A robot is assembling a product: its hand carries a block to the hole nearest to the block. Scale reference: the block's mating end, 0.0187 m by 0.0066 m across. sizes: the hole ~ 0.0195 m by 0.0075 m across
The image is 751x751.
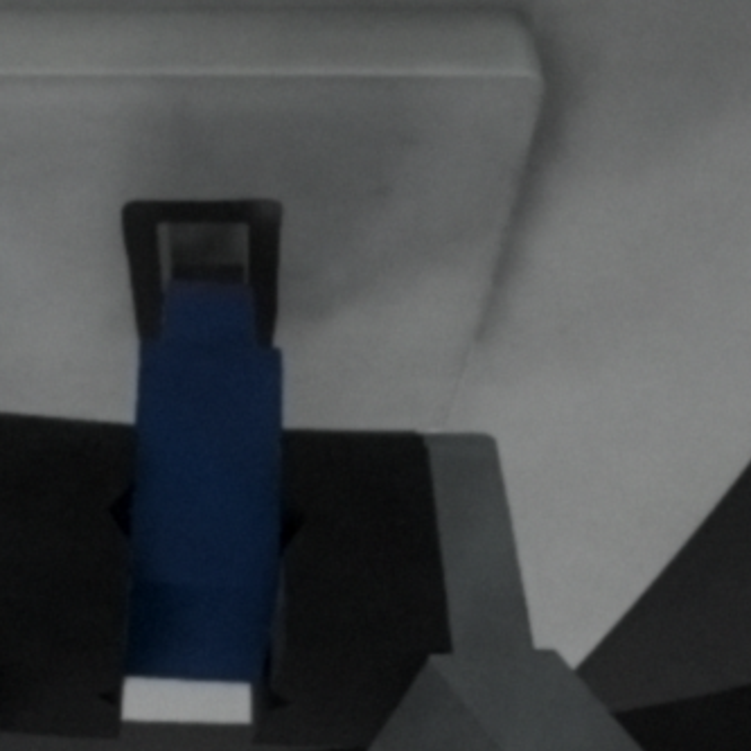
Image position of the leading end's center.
[199, 378]

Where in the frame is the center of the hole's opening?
[204, 294]

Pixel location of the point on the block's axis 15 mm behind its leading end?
[198, 508]

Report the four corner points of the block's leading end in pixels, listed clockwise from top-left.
[166, 279], [252, 285], [229, 465], [152, 460]

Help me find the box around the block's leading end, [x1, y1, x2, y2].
[152, 279, 252, 465]

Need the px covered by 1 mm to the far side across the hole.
6.9

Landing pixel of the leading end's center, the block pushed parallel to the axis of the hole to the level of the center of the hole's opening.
[202, 292]

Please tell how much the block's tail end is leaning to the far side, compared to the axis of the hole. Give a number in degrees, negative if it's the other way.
-20.3

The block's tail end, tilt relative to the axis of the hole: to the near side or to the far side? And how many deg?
20.3° to the near side

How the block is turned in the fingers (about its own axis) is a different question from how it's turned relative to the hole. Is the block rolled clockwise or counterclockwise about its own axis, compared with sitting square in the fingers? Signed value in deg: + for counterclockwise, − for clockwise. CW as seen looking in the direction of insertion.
-0.4

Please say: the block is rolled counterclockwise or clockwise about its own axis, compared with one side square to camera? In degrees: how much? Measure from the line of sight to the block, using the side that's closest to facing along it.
4.2° clockwise

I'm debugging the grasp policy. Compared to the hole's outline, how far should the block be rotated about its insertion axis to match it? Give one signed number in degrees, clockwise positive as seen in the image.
-5.3°
